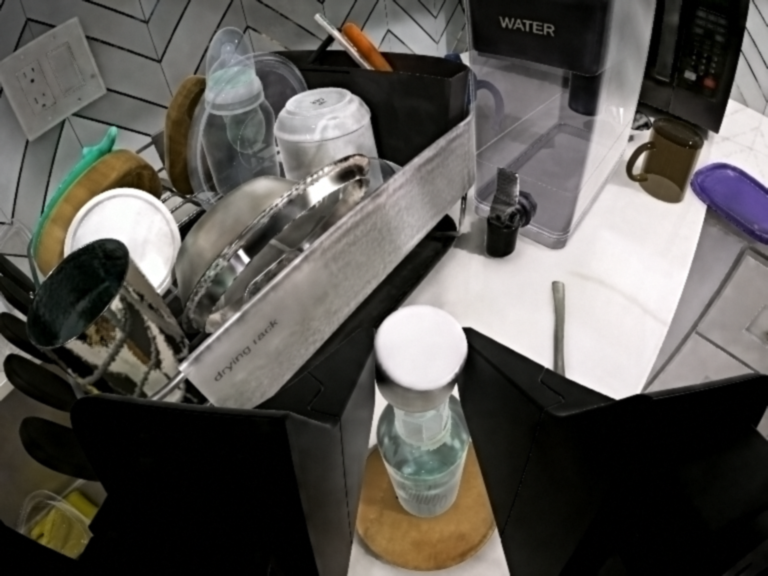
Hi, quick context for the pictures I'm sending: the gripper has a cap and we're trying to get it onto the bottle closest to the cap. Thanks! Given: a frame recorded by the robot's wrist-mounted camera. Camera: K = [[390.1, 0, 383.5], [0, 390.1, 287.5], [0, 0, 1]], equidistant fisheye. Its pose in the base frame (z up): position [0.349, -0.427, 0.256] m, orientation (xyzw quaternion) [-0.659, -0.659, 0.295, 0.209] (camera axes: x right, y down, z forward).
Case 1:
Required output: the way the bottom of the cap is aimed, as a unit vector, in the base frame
[-0.17, -0.11, -0.98]
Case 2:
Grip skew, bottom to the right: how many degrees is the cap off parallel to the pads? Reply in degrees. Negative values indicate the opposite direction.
1
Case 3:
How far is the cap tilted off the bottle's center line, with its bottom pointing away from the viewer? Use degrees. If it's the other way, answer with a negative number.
10
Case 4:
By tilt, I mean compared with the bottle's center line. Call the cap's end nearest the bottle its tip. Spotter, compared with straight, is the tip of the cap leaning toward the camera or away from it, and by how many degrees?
Away from the camera, 10°
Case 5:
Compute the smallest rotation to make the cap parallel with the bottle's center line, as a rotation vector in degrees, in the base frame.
[6, -10, 0]
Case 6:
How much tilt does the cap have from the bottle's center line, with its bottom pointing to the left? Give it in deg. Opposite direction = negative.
5
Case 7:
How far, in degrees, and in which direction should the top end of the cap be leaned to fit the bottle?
5° to the left
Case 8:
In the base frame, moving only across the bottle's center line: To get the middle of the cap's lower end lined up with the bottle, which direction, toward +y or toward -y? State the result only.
+y
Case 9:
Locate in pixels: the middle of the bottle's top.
(420, 398)
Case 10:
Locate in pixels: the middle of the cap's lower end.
(415, 374)
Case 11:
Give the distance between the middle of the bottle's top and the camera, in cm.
12.6 cm
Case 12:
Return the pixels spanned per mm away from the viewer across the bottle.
2.8
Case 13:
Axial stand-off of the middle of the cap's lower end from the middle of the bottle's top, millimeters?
16 mm
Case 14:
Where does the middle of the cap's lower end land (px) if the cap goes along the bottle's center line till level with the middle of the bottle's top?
(418, 398)
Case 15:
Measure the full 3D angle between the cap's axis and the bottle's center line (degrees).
11°
